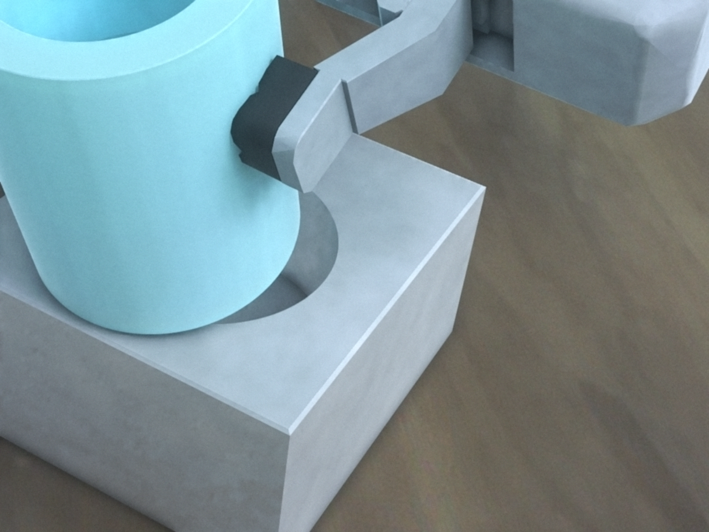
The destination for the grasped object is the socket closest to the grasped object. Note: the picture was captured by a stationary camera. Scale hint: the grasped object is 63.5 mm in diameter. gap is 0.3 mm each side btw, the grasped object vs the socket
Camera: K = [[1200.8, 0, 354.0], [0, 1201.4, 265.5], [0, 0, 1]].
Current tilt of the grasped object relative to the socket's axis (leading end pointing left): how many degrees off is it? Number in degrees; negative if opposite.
-9

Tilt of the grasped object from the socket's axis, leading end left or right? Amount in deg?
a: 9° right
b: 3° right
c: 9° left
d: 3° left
a

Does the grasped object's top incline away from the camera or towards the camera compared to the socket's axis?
towards

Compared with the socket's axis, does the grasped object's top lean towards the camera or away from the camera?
towards

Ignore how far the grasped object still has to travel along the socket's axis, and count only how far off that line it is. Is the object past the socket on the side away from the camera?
No

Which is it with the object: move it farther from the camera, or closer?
Move it farther from the camera, 7 mm.

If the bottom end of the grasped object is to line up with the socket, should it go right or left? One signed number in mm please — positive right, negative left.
10

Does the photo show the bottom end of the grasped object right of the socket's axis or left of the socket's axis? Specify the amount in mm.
left, 10 mm

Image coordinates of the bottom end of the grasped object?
[166, 221]

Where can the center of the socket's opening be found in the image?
[209, 232]

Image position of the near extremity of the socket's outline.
[208, 324]

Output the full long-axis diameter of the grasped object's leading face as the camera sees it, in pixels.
270 px

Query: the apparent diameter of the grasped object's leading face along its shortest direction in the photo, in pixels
208 px

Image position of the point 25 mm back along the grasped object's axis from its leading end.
[148, 152]

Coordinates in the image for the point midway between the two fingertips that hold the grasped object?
[105, 93]

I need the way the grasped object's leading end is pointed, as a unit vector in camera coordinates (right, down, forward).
[0.03, 0.58, 0.81]

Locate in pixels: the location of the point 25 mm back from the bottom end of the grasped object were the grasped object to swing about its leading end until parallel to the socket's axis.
[167, 136]

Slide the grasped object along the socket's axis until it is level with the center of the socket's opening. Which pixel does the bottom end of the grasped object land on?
[166, 248]

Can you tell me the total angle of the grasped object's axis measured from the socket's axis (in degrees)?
15°
